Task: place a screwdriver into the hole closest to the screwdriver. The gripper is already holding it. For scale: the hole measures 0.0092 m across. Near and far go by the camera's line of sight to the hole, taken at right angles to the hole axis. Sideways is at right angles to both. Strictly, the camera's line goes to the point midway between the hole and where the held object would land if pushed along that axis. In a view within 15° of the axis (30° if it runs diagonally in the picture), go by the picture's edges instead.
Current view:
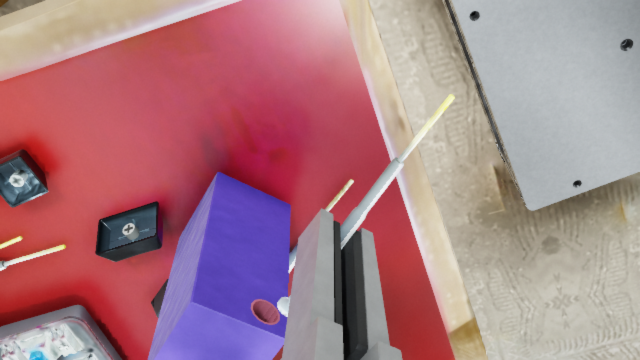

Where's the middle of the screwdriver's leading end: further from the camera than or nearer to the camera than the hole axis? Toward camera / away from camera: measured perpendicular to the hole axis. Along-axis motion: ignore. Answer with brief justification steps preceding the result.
Leading end at [286, 309], hole at [265, 311]
Gap along the axis ≈ 8.6 mm
Pushed straight in, it lands at [273, 327]
Its miss has a component of 7.5 px nearer to the camera
Scale that way ≈ 2.0 px/mm
Offset = 7.5 / 2.0 = 3.8 mm
Answer: Nearer

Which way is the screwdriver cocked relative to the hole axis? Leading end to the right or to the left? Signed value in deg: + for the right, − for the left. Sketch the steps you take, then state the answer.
Leading end at [286, 309]
50 mm back along its center line: [374, 194]
If it were straight, that would be at [371, 193]
The difference has a component of 3.1 px to the right
At about 3.57 px/mm, that's 3.1 / 3.57 = 0.9 mm
Its rear end leans asin(0.9 / 50) = 1° that way, so its leading end points to the left
Answer: -1

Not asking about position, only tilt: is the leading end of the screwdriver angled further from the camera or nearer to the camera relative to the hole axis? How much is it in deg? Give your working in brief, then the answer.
If it were straight, the screwdriver would be seen about 52° from end-on
It's seen about 54° from end-on
Its rear end leans 54 - 52 = 2° further from the camera, so its leading end points nearer to the camera
Answer: Nearer, 2°
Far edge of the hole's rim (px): [270, 304]
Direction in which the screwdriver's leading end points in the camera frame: [-0.52, 0.73, 0.44]
